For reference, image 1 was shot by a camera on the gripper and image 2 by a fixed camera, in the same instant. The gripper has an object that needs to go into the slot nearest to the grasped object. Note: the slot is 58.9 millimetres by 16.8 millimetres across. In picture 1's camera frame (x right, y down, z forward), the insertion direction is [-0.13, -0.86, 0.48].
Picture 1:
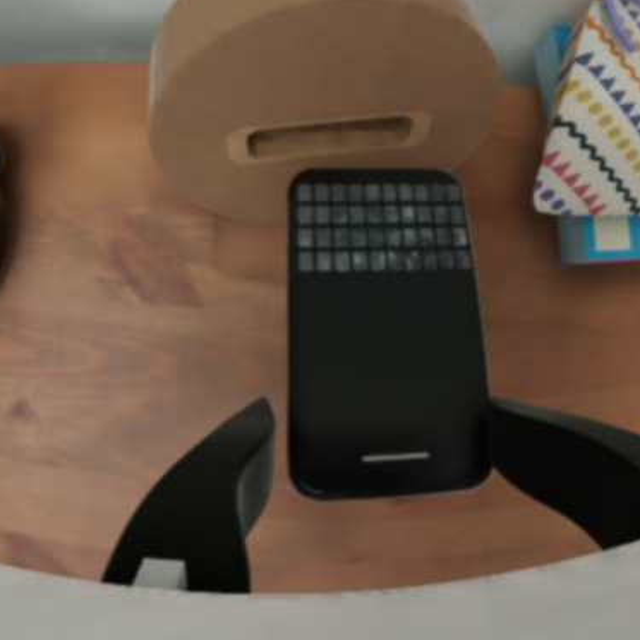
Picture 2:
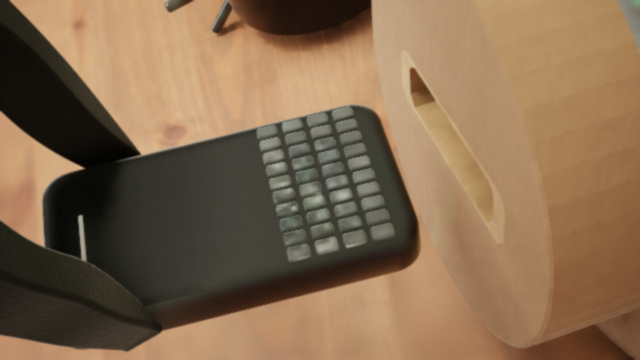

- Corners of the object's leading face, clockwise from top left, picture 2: (376, 104), (422, 226), (425, 255), (380, 134)
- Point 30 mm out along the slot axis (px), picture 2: (353, 171)
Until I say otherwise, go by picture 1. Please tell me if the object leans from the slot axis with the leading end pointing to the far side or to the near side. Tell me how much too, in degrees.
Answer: Near side, 1°
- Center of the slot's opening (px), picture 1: (330, 137)
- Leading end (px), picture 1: (373, 175)
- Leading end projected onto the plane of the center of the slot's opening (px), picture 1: (361, 128)
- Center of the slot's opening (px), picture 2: (449, 141)
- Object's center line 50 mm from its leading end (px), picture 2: (226, 220)
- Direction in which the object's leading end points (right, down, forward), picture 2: [0.97, -0.24, 0.05]
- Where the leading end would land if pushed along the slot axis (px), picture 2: (464, 156)
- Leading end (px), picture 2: (400, 177)
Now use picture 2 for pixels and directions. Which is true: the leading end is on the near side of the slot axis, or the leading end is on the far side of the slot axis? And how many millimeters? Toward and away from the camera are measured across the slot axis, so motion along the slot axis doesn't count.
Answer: Near side, 9.8 mm
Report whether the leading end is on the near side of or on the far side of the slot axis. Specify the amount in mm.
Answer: Near side, 9.8 mm
